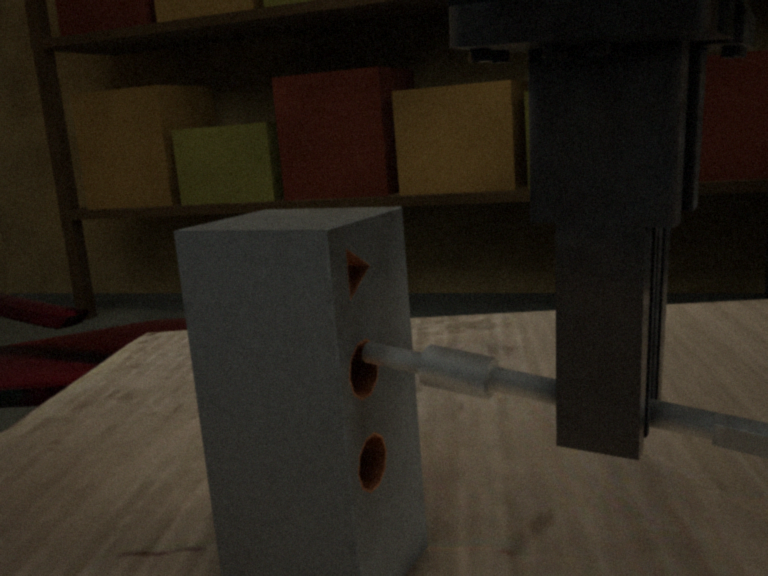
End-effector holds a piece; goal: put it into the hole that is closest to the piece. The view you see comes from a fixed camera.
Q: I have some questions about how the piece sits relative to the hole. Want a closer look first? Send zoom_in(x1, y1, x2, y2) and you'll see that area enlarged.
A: zoom_in(330, 240, 520, 430)
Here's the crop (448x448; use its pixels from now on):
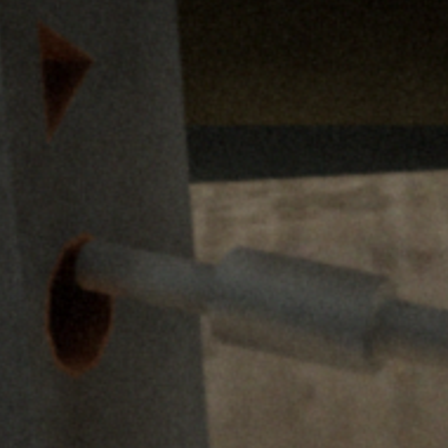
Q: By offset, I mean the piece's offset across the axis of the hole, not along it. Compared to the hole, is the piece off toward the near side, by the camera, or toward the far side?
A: Toward the near side, 1 mm.
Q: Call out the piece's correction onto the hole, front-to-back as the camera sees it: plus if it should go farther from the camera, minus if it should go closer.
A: +1 mm
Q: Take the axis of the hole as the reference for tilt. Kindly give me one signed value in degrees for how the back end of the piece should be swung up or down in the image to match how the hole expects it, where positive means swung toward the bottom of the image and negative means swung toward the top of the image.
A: -6.9°
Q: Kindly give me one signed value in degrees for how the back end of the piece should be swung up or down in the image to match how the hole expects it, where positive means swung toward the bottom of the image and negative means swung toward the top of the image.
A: -6.9°
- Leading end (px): (87, 263)
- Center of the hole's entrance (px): (81, 305)
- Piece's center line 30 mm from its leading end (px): (379, 327)
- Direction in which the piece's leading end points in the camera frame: [-0.88, -0.15, 0.46]
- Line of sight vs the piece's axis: 62.5°
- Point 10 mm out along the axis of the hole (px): (173, 313)
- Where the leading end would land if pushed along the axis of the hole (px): (77, 263)
